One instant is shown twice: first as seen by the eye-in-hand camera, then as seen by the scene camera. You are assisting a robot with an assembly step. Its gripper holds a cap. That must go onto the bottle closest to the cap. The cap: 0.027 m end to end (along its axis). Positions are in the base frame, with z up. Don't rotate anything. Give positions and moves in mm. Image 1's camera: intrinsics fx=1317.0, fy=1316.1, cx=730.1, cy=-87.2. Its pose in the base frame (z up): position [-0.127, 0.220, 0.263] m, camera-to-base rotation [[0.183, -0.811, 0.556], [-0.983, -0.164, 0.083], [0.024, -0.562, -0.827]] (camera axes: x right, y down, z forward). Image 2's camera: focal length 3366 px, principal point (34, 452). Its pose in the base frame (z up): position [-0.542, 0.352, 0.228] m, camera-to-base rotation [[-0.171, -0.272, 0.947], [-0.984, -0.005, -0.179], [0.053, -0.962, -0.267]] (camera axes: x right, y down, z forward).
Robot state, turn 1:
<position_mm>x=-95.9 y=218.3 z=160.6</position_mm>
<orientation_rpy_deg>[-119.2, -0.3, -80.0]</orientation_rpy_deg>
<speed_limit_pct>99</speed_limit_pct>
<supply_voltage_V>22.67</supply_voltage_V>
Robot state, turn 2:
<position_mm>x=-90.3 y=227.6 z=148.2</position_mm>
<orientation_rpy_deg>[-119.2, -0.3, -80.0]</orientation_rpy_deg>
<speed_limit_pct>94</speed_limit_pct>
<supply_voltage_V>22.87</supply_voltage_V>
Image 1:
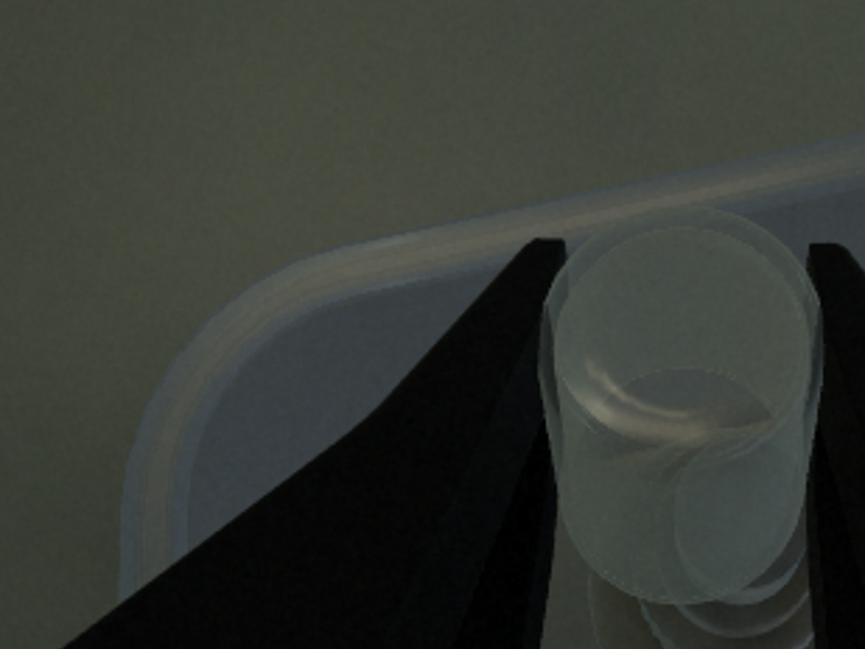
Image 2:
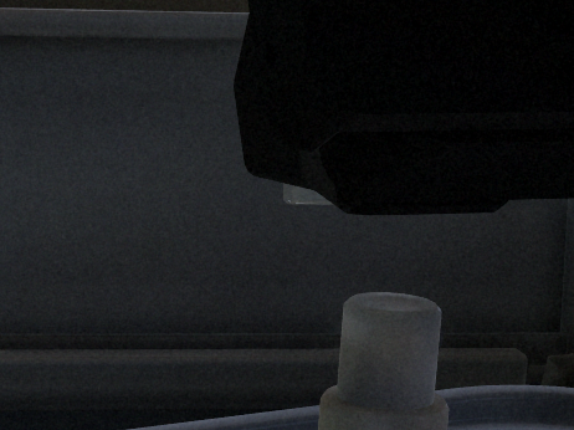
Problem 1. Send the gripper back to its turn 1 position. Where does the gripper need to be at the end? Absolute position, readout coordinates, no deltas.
x=-95.9 y=218.3 z=160.6

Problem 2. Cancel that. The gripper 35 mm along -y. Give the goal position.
x=-90.3 y=192.6 z=148.2

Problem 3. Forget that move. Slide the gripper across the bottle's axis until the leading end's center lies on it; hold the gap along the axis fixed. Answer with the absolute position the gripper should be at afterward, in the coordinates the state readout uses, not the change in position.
x=-89.4 y=221.8 z=148.2

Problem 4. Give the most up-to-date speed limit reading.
94%
